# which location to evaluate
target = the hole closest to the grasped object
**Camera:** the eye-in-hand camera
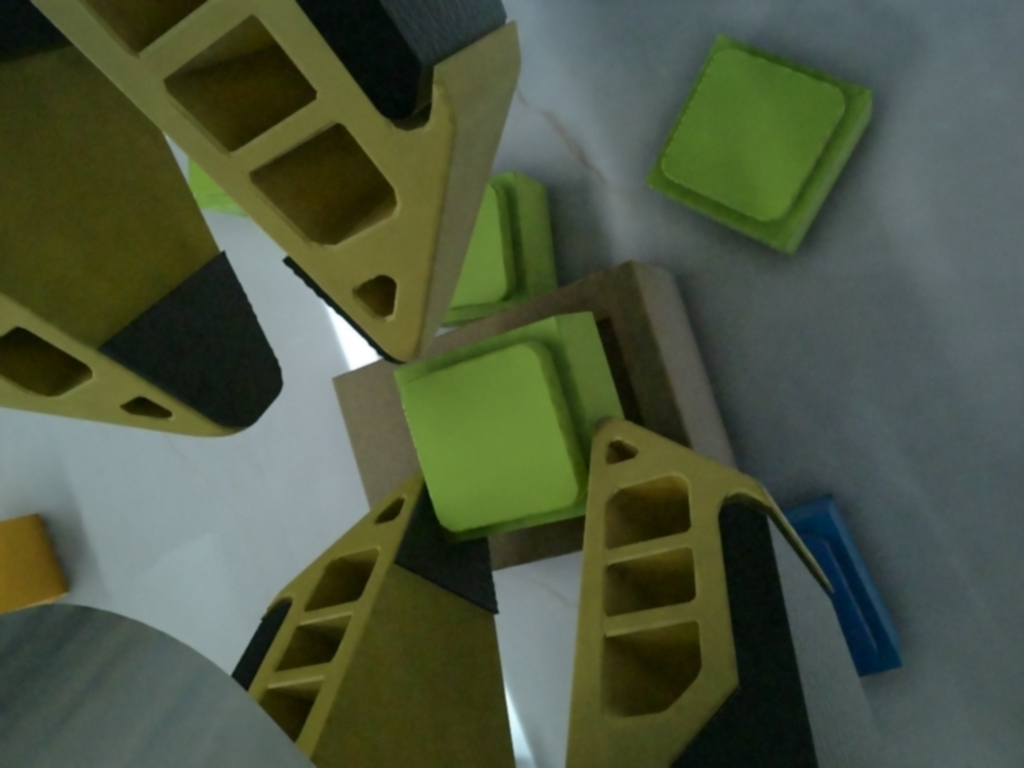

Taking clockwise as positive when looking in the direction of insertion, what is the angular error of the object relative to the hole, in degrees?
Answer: 2°
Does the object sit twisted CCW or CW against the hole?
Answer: It sits twisted 2° CW.
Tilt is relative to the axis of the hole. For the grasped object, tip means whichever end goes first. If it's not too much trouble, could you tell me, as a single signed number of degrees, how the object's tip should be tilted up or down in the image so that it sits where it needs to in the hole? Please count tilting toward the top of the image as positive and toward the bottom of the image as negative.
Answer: -4°
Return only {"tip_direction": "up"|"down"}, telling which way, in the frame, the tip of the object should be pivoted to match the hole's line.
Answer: {"tip_direction": "down"}
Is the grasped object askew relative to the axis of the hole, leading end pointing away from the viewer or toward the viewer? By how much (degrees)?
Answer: 0°
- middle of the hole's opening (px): (558,412)
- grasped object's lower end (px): (539,417)
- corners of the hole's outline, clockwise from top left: (467,360), (607,308), (659,469), (512,508)
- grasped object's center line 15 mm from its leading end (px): (507,431)
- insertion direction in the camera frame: [0.42, -0.06, 0.91]
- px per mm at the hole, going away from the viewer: 4.6
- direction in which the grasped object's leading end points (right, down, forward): [0.40, -0.13, 0.91]
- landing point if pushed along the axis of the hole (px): (559,412)
